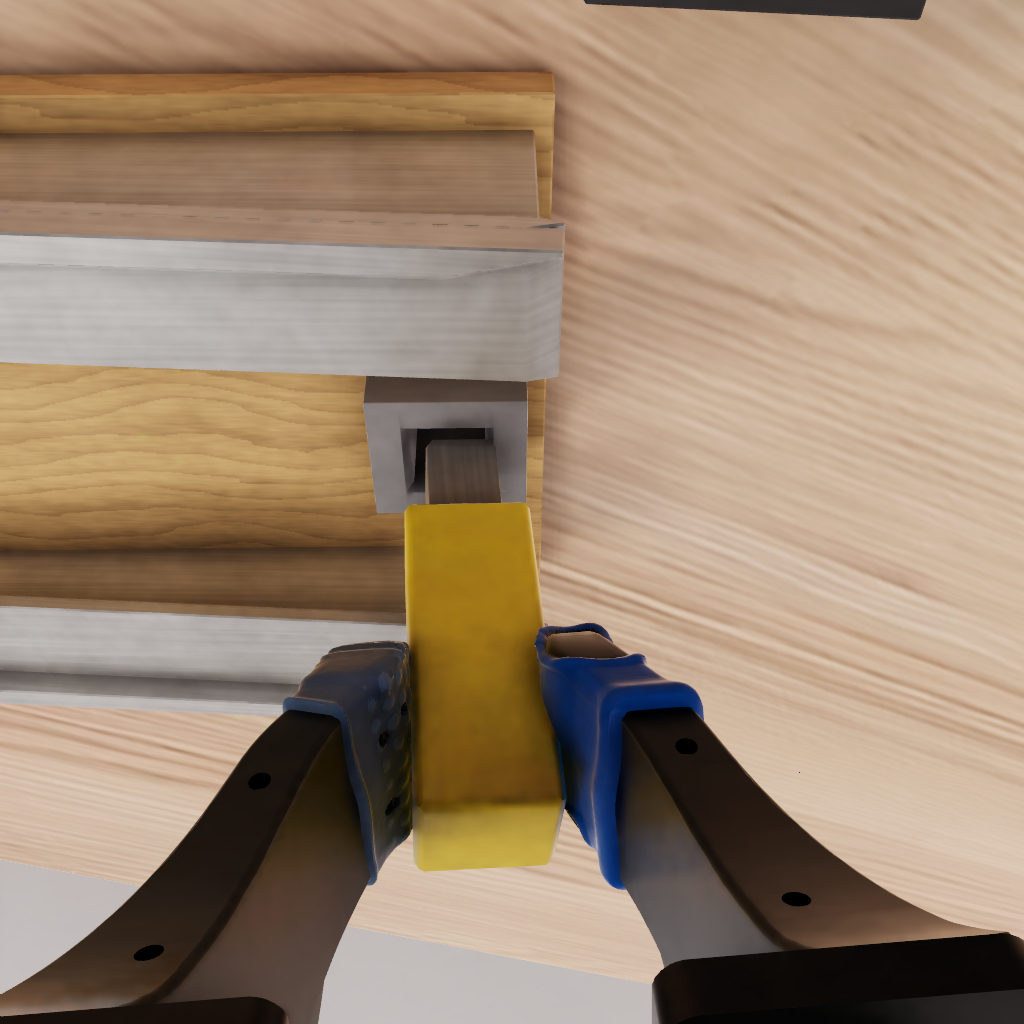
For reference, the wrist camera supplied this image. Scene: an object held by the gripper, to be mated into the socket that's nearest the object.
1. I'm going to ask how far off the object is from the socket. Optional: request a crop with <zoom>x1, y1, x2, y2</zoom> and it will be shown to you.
<zoom>280, 320, 600, 640</zoom>
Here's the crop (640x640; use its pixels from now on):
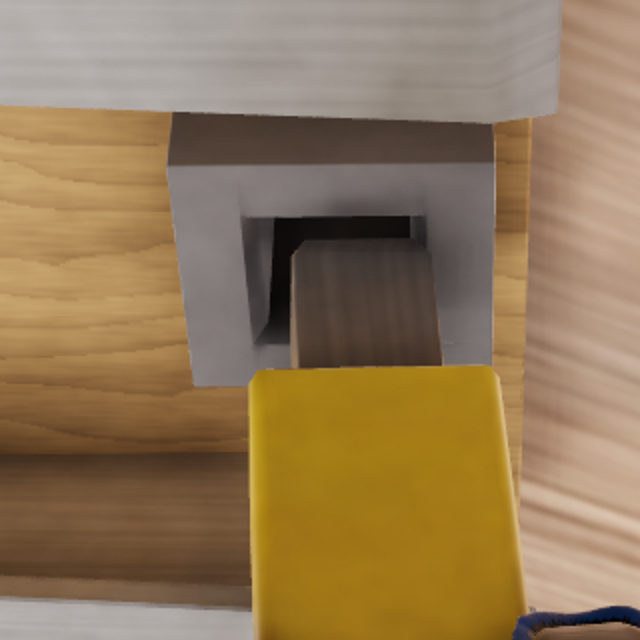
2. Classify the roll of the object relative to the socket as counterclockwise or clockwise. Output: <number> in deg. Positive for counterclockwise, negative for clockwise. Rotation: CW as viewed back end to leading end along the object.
-4
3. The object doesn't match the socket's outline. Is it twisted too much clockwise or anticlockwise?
clockwise
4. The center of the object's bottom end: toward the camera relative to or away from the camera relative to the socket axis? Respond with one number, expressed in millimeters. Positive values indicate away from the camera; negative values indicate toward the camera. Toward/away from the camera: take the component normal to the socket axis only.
-2
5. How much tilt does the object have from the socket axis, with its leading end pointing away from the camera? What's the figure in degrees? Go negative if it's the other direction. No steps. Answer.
-1
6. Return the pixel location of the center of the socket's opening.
(337, 281)
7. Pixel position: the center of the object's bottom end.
(357, 276)
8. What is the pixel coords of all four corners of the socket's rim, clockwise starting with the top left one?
(246, 221), (420, 219), (422, 338), (258, 340)
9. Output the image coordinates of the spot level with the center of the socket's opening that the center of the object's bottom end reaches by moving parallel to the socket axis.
(358, 265)
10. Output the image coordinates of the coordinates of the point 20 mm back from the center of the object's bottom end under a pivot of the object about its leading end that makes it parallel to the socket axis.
(354, 447)
